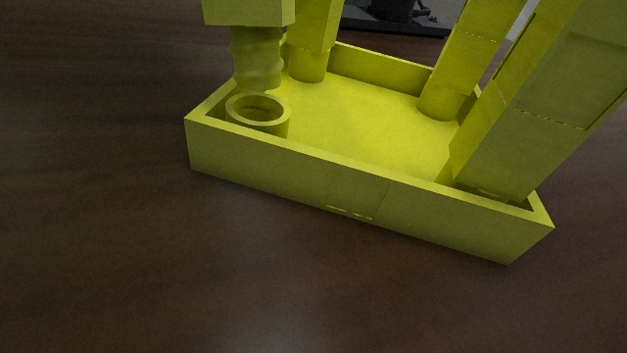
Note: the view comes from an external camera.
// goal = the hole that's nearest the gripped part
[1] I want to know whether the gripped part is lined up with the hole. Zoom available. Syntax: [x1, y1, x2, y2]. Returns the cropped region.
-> [160, 0, 340, 180]
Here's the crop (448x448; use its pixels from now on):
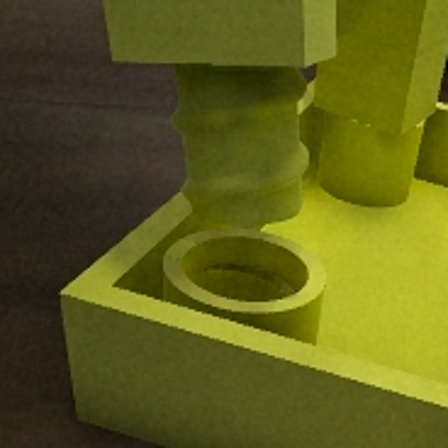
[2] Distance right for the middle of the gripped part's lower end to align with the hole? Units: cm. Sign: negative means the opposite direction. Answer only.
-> 0.05
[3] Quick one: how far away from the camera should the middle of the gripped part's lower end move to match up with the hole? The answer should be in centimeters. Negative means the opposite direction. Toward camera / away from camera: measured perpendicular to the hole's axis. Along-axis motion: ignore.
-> 0.05
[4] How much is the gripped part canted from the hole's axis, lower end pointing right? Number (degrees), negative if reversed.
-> 8
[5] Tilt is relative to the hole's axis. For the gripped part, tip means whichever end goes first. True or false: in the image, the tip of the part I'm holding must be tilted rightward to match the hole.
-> False
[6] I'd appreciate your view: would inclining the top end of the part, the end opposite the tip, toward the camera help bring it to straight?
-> Yes
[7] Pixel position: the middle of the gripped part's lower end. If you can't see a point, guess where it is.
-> [247, 211]
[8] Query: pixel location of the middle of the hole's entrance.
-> [246, 267]
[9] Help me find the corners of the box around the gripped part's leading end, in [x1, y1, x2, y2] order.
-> [191, 198, 301, 226]
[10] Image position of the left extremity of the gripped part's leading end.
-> [190, 212]
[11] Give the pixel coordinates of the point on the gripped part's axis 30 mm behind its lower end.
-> [232, 26]
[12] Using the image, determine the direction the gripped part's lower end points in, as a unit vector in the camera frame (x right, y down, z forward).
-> [-0.02, 0.85, 0.52]
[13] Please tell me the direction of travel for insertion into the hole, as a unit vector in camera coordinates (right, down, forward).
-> [-0.18, 0.72, 0.67]
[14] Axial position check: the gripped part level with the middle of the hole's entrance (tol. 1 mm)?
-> no
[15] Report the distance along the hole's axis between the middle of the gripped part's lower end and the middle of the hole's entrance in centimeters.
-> 1.21 cm
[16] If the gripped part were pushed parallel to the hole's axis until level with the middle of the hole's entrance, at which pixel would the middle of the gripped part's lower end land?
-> [244, 268]
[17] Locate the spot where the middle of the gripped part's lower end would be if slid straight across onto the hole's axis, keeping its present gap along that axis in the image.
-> [250, 210]
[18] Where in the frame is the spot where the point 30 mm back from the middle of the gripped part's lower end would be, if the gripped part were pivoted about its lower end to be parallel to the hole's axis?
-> [257, 34]
